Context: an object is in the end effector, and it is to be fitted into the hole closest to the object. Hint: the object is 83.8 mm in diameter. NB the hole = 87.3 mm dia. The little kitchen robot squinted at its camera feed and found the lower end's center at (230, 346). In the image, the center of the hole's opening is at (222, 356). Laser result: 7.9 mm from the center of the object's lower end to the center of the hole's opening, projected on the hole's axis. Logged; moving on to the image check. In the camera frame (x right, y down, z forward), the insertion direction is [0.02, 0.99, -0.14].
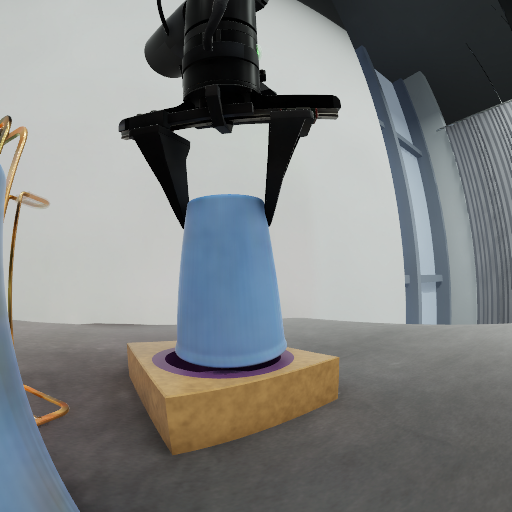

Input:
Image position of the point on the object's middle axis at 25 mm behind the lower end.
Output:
(229, 314)
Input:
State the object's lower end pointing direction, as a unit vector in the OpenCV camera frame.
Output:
[0.03, 1.00, 0.00]
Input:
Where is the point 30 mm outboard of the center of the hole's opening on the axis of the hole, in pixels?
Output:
(221, 317)
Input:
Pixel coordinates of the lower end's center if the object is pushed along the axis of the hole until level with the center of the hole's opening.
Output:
(231, 356)
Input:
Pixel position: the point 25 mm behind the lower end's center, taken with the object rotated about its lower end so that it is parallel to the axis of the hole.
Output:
(230, 313)
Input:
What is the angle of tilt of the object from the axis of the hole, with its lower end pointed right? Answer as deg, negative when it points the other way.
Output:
2
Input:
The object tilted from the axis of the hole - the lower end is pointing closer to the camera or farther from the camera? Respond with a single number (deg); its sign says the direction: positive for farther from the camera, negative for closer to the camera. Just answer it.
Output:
8
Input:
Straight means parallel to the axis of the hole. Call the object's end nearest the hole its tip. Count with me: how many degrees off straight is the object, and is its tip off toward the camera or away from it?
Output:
8 degrees, away from the camera.
